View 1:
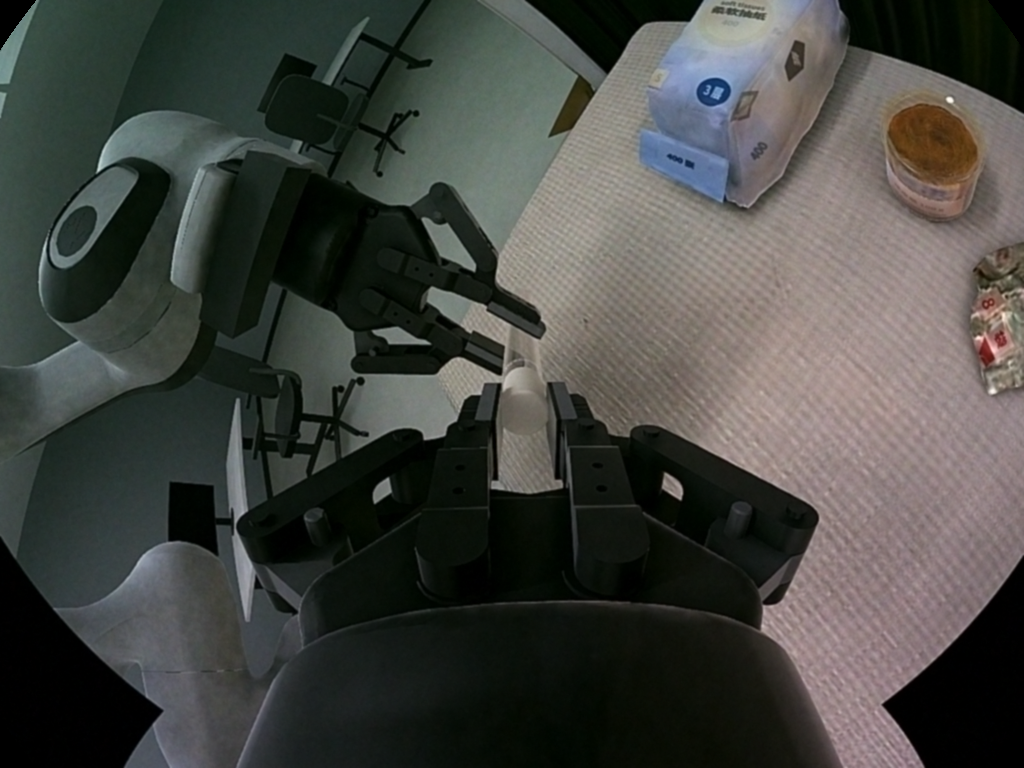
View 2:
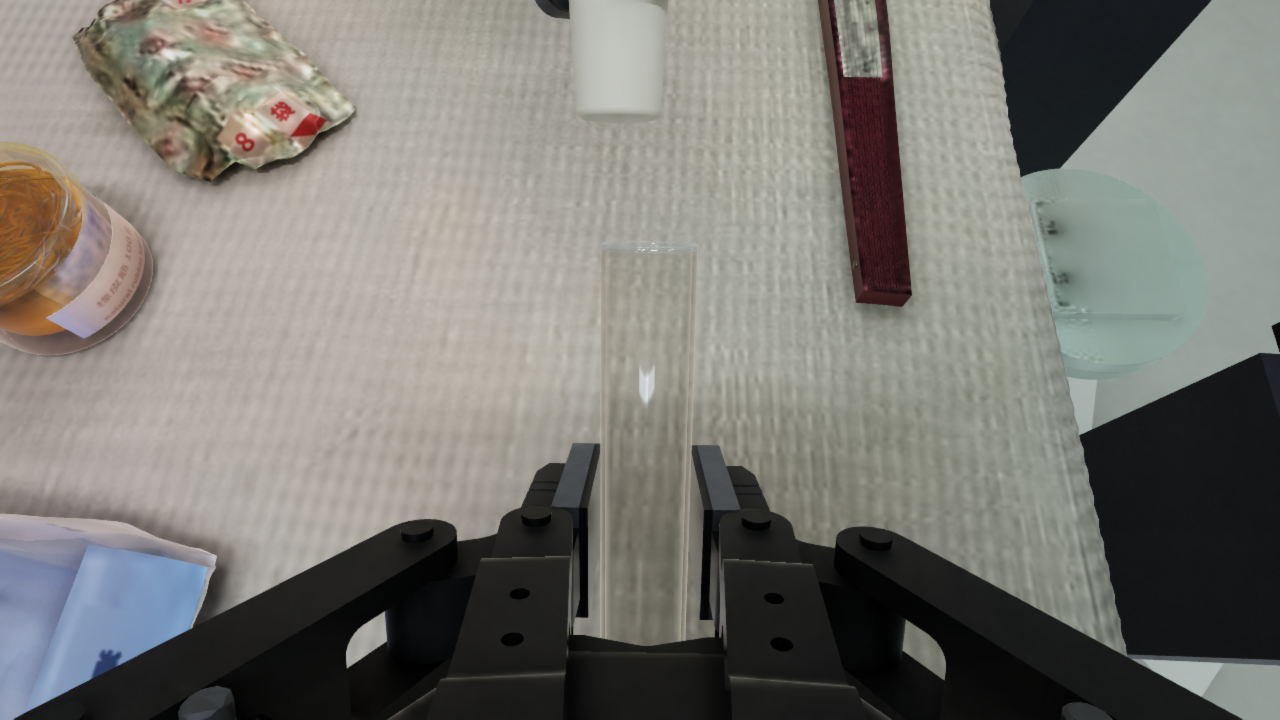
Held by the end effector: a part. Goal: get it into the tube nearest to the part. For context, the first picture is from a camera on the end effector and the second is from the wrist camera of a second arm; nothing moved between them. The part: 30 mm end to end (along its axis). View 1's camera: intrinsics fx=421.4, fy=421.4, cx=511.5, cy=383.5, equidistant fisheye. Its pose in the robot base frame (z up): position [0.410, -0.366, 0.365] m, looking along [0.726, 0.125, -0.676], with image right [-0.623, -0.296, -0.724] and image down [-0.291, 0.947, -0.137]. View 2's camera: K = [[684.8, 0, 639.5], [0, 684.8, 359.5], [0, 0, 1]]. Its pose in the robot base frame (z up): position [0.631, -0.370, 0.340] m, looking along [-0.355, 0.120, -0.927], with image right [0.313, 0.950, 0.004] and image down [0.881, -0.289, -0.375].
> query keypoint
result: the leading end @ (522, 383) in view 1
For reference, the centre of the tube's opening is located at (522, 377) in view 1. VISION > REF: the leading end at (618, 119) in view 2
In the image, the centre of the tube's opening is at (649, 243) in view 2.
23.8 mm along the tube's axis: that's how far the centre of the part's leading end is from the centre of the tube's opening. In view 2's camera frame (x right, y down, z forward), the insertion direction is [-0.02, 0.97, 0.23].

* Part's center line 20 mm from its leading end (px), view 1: (523, 403)
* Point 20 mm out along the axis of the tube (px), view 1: (522, 394)
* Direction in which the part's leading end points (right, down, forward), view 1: [0.01, -0.39, 0.92]
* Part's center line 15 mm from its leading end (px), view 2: (618, 34)
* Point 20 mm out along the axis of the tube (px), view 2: (651, 141)
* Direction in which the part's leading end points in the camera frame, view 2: [-0.01, 0.97, 0.23]
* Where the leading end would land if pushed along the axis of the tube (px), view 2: (617, 244)
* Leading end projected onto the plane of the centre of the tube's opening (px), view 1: (522, 364)
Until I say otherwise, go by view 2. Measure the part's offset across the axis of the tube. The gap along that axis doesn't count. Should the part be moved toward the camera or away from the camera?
away from the camera
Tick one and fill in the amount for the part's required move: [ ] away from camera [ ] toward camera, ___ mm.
Away from camera, 3 mm
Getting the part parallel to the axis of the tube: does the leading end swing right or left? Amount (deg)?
0 degrees
